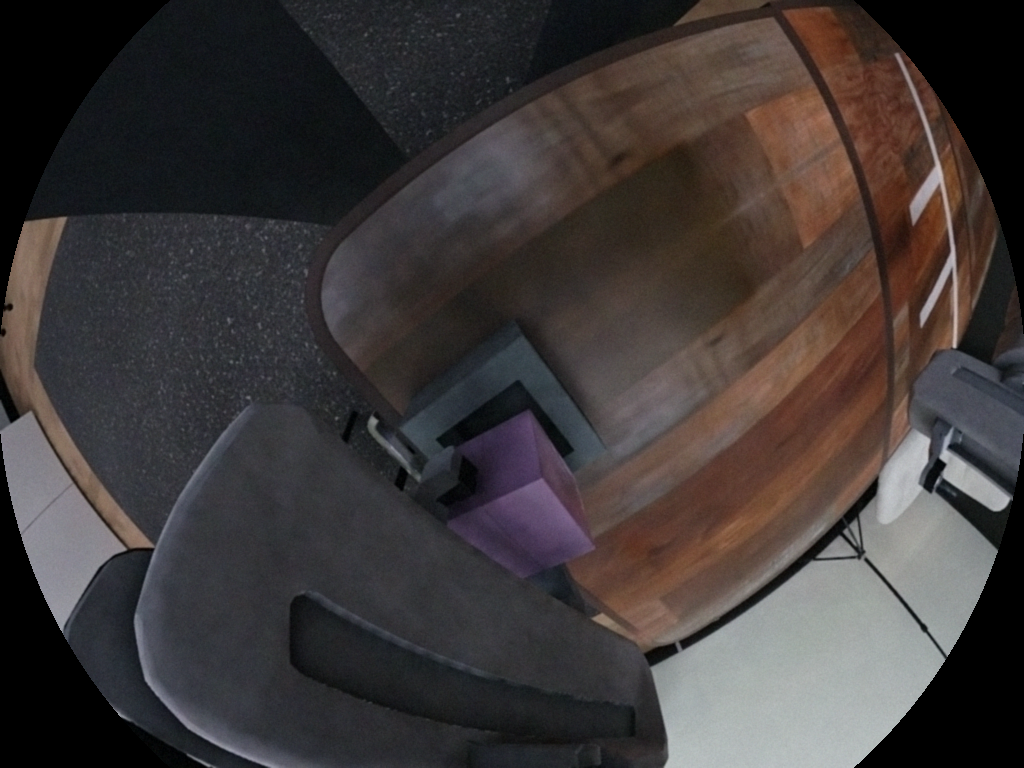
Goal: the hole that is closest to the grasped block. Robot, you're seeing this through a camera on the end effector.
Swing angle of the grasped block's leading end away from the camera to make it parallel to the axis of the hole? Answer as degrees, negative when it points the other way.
3

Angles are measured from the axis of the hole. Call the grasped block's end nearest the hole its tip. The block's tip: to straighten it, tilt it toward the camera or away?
Away, by 3°.

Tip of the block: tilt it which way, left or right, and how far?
3° to the left

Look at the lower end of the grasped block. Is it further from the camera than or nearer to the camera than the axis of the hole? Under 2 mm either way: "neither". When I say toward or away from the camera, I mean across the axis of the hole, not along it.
Further

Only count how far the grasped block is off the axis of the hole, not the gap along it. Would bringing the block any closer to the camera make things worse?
No

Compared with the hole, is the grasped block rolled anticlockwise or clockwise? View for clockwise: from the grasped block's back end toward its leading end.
Clockwise

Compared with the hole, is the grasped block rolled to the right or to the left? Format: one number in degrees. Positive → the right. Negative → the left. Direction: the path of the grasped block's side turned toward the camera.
6

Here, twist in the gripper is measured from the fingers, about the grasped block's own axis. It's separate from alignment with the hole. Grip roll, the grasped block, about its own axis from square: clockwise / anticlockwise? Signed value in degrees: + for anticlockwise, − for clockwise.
-8

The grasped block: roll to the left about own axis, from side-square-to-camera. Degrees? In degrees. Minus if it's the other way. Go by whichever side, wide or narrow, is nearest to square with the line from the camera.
28

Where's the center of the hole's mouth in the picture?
x=506, y=445

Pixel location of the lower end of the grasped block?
x=510, y=467

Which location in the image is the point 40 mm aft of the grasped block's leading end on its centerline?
x=514, y=525

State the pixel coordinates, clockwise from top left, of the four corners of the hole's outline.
x=435, y=439, x=518, y=378, x=574, y=450, x=497, y=500

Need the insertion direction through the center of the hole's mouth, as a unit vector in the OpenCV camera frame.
[-0.10, -0.36, 0.93]

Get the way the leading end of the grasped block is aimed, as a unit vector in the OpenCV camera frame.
[-0.05, -0.42, 0.91]

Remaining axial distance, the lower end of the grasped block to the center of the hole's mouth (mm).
4.7 mm

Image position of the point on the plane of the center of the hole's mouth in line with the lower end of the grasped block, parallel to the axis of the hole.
x=509, y=462
